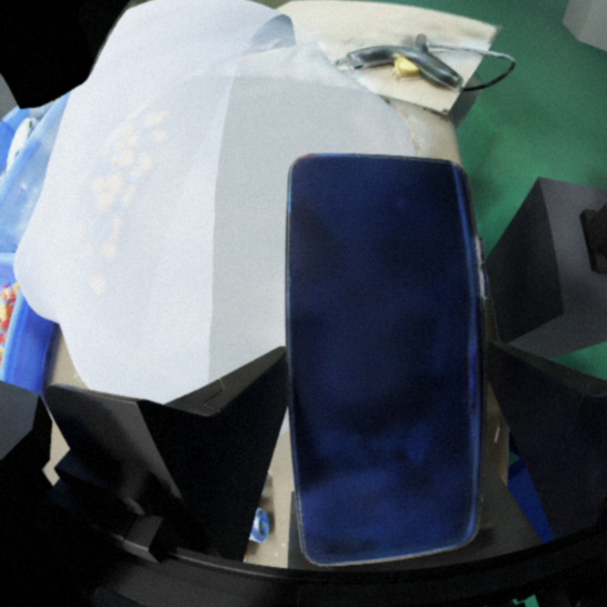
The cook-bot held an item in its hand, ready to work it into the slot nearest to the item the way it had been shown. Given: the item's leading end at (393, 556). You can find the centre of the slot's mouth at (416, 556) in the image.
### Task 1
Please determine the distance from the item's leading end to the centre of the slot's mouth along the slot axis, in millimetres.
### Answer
7.8 mm
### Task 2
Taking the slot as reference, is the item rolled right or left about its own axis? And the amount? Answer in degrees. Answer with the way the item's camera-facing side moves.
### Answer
Right, 1 deg
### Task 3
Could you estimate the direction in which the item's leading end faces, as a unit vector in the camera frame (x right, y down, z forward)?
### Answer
[0.03, 0.99, -0.11]
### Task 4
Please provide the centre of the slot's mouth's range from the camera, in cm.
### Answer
14.8 cm
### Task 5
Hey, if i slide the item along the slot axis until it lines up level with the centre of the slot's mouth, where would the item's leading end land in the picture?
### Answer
(394, 563)
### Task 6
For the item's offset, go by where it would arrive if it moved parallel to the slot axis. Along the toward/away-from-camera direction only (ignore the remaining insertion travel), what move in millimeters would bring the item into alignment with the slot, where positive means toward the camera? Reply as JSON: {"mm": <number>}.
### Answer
{"mm": -2.2}
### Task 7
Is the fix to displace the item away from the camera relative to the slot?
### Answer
Yes
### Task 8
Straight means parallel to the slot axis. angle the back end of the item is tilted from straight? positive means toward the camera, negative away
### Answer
-22°
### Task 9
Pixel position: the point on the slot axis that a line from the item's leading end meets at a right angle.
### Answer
(416, 548)
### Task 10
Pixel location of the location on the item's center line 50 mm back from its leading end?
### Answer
(393, 447)
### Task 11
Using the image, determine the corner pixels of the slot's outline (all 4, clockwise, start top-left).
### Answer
(328, 560), (492, 520), (503, 541), (330, 584)
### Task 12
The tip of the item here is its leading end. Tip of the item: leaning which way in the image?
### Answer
Left
